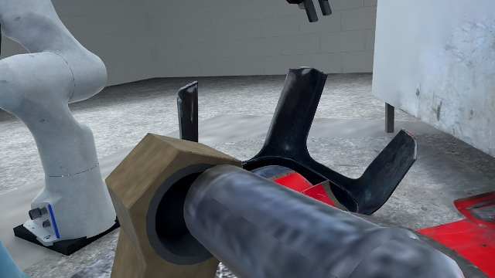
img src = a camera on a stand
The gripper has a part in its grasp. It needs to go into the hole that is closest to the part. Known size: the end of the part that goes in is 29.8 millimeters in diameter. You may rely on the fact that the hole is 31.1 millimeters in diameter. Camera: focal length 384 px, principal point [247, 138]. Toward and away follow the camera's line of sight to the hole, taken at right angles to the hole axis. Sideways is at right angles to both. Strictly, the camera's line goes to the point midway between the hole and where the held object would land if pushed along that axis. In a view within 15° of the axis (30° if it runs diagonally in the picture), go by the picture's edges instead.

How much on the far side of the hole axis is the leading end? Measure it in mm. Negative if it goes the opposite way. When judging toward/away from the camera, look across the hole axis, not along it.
+5
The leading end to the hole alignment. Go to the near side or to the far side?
near side
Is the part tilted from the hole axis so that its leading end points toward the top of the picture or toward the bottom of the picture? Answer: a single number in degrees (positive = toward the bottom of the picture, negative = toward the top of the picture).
+1
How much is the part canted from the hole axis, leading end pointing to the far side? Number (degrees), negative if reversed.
+2
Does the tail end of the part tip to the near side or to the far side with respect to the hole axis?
near side
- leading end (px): [221, 204]
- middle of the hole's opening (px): [197, 214]
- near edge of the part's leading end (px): [192, 181]
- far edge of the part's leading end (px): [248, 225]
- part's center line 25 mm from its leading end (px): [258, 228]
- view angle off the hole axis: 33 deg
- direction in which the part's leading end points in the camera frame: [-0.51, -0.14, 0.85]
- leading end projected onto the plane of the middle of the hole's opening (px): [220, 203]
